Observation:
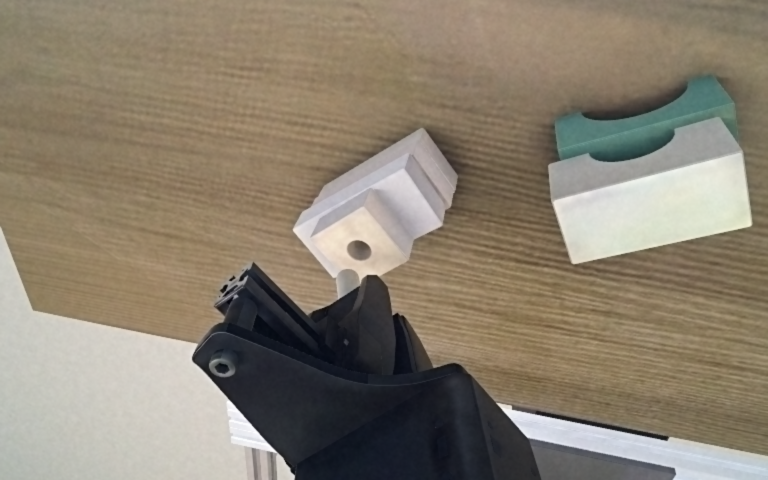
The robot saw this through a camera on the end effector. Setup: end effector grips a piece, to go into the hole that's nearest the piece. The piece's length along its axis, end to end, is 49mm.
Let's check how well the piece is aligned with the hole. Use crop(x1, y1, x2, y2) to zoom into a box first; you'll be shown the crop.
crop(300, 210, 400, 310)
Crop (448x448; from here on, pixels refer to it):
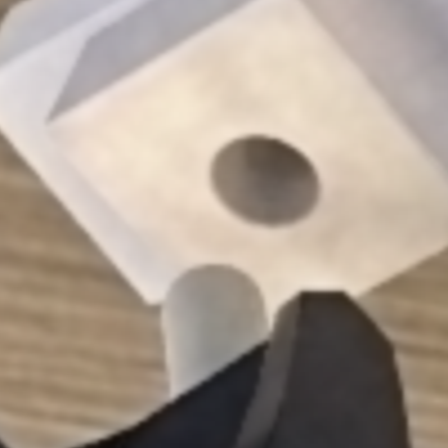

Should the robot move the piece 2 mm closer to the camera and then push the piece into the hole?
No. Tilt the piece's rear end 13° left and 18° farther from the camera, pivoting on its leading end. Then make that move, and slide it straight in.
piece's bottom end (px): (213, 310)
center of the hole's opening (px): (264, 182)
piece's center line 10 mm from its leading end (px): (222, 364)
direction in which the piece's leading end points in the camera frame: [-0.13, -0.38, 0.91]
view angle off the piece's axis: 27°
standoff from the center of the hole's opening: 16 mm
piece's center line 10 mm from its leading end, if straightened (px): (184, 386)
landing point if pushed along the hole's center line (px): (255, 198)
